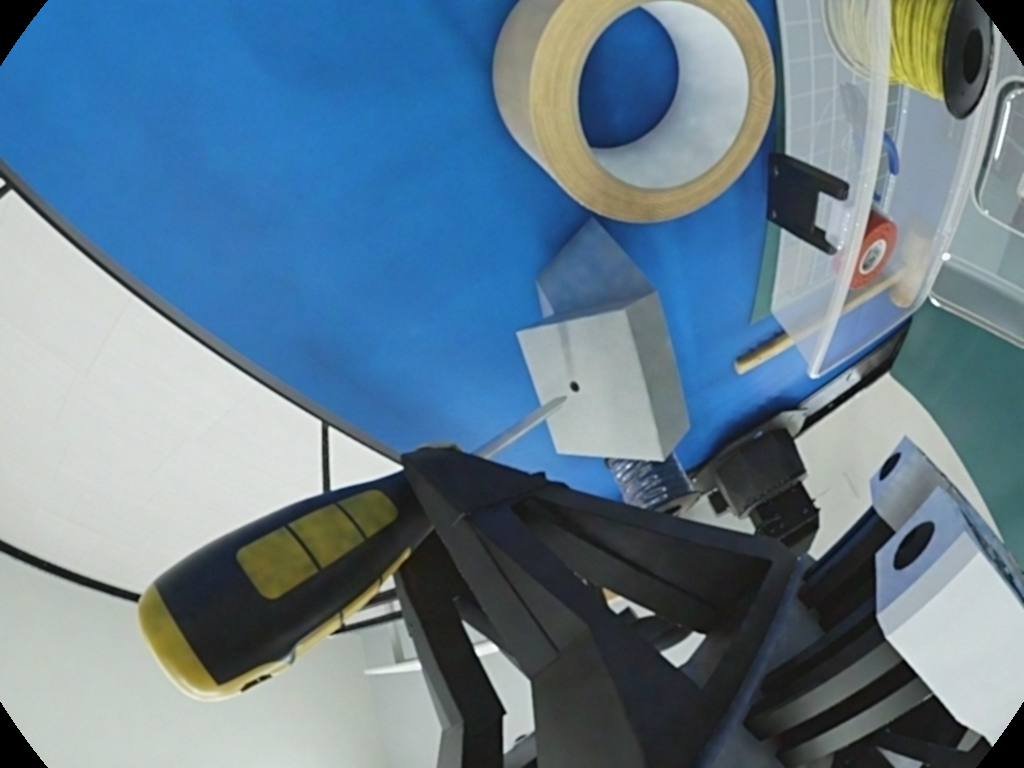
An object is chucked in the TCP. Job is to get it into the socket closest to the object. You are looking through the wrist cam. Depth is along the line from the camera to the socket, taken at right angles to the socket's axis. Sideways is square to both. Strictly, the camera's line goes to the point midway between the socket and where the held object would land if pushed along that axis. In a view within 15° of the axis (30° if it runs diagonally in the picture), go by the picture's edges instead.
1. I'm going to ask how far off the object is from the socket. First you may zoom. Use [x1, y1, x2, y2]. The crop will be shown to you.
[500, 360, 600, 460]
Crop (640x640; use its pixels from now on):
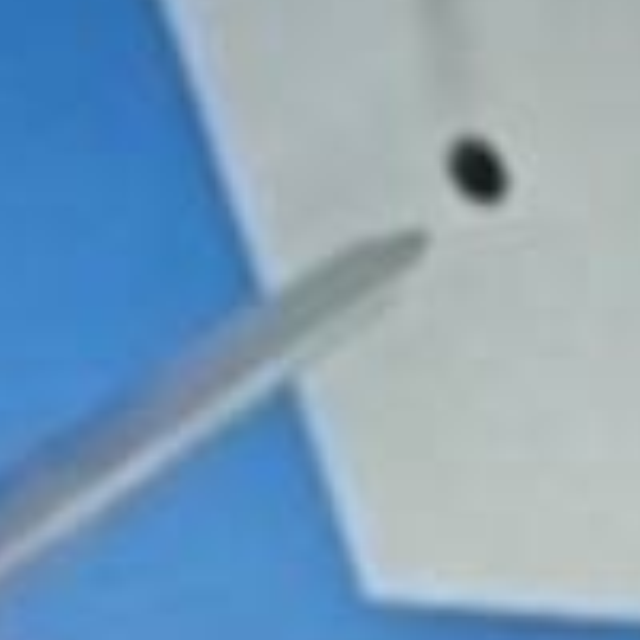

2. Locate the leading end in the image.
(422, 236)

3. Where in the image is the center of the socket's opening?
(477, 171)

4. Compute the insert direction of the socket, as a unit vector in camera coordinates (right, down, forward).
[0.68, -0.39, 0.62]

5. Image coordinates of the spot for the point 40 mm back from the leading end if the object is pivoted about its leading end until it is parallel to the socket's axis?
(6, 521)

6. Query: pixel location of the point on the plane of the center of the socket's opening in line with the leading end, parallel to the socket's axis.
(493, 187)

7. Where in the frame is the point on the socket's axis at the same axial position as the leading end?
(406, 219)

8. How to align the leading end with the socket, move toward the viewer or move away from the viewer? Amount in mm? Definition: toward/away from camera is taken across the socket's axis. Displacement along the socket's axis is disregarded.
0 mm

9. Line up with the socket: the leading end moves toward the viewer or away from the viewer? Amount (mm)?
0 mm

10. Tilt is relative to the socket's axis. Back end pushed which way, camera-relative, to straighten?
Away from the camera.

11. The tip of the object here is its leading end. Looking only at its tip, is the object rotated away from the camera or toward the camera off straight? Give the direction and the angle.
Away from the camera, 18°
